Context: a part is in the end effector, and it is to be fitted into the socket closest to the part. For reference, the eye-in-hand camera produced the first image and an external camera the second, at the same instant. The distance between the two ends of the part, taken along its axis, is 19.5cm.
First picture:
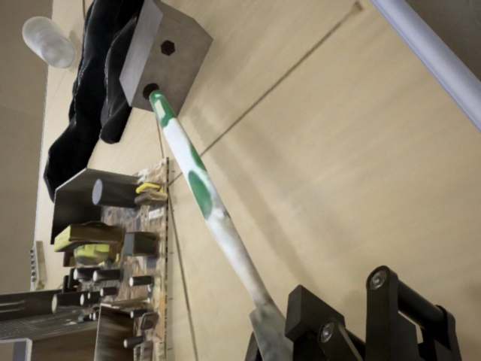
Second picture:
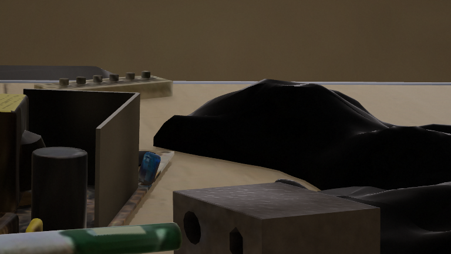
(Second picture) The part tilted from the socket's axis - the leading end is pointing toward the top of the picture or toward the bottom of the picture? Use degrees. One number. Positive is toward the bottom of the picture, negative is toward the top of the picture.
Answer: 1

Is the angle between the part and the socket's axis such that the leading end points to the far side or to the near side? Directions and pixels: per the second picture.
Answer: Far side

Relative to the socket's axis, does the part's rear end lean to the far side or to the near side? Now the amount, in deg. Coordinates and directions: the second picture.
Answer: Near side, 2°

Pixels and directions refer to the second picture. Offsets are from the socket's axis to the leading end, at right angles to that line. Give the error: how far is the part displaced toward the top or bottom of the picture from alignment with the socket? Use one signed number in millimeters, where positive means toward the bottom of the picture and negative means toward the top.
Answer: +2.2 mm

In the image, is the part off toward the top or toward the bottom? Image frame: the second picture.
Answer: Bottom
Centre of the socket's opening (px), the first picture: (150, 91)
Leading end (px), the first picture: (156, 96)
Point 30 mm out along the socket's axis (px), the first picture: (162, 114)
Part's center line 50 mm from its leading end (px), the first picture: (176, 136)
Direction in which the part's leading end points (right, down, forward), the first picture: [-0.43, -0.66, 0.61]
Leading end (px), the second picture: (175, 236)
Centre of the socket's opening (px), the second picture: (192, 227)
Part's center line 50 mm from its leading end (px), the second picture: (32, 248)
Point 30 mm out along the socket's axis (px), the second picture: (107, 235)
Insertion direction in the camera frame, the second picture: [0.90, -0.05, 0.44]
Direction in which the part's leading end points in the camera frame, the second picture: [0.88, -0.04, 0.47]
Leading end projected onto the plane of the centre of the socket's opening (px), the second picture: (192, 234)
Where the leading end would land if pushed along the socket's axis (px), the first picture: (153, 92)
